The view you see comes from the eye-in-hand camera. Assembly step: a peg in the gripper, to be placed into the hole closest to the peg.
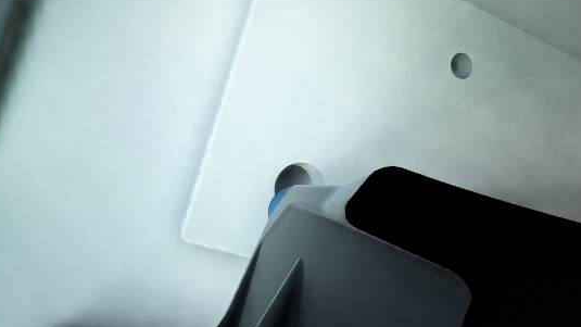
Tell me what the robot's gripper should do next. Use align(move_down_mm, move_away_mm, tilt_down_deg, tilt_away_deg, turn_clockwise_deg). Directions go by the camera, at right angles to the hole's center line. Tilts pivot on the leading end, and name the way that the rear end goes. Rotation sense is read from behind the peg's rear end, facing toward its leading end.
align(-7.4, 0.8, -2, 0, 0)
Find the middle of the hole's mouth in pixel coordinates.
(301, 189)
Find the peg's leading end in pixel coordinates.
(292, 212)
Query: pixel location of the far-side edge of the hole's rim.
(325, 197)
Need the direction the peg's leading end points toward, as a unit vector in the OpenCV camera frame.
[-0.21, -0.05, 0.98]
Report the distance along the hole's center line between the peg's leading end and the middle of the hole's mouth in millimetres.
1.2 mm
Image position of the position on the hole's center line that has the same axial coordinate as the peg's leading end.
(302, 189)
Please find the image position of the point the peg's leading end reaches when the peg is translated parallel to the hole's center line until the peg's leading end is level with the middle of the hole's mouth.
(291, 211)
